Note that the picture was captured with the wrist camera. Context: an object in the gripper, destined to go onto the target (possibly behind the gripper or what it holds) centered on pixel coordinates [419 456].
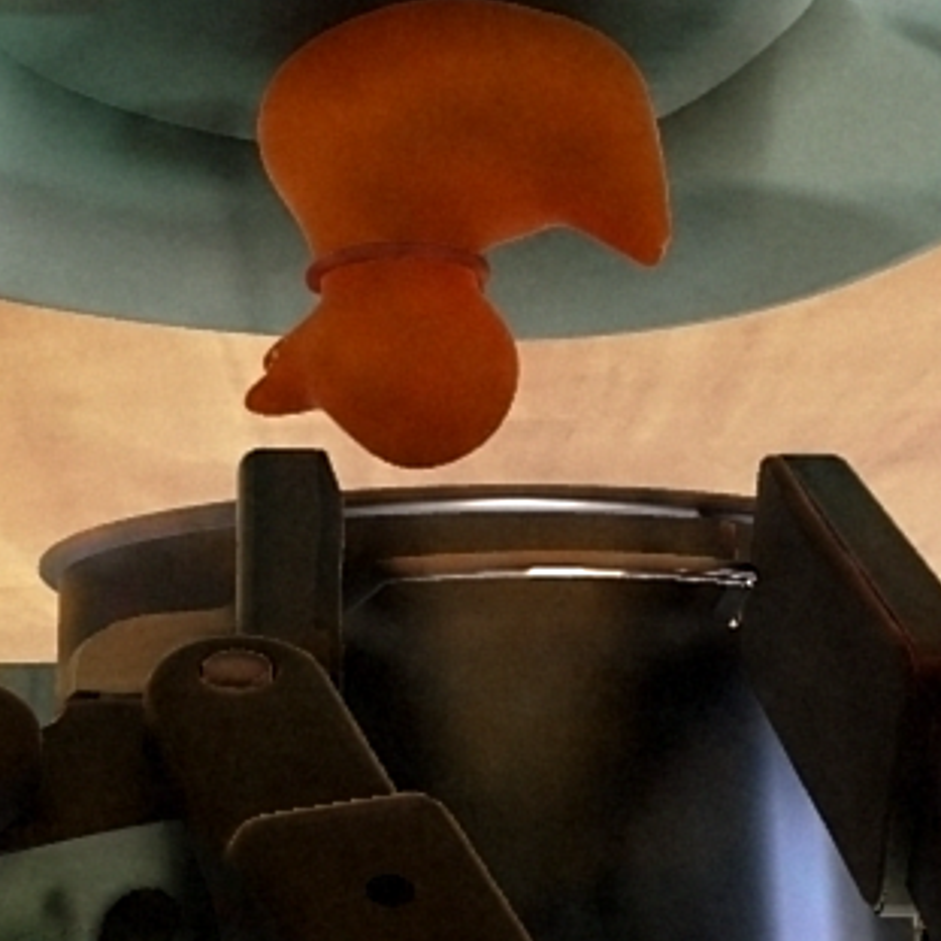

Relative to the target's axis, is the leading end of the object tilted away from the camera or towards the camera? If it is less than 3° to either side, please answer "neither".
neither
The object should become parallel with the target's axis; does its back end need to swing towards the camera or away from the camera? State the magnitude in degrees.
1° towards
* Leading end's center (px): (463, 563)
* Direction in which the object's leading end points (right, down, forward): [-0.01, -0.95, 0.30]
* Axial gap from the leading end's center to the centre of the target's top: 12.0 mm
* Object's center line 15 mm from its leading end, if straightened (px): (467, 698)
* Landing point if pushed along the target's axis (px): (461, 459)
